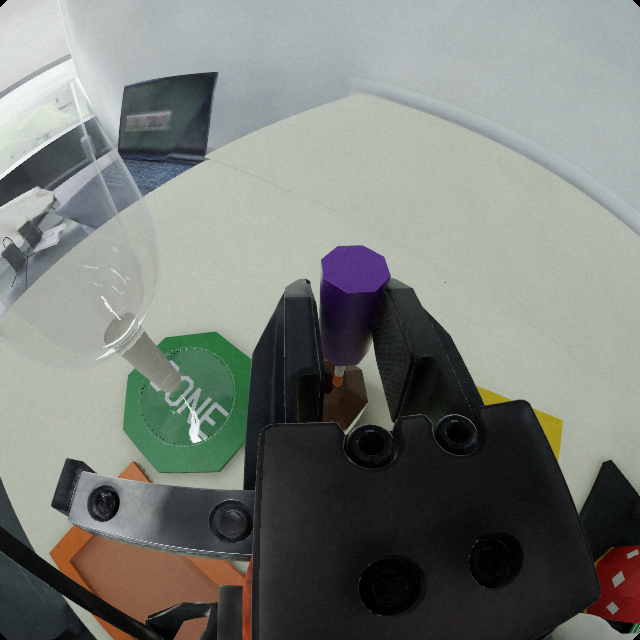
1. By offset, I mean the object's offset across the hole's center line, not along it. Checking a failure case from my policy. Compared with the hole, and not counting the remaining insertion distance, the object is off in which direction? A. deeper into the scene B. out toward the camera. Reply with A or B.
B
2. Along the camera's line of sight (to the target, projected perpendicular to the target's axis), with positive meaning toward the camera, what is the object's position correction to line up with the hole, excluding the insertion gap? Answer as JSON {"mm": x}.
{"mm": -1.0}
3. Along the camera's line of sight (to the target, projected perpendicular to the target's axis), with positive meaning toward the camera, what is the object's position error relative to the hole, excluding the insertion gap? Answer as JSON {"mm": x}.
{"mm": 1.0}
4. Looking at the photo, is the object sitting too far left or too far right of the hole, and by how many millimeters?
Too far right, 6.4 mm
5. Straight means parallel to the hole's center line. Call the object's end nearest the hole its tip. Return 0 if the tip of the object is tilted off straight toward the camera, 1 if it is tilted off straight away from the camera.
0
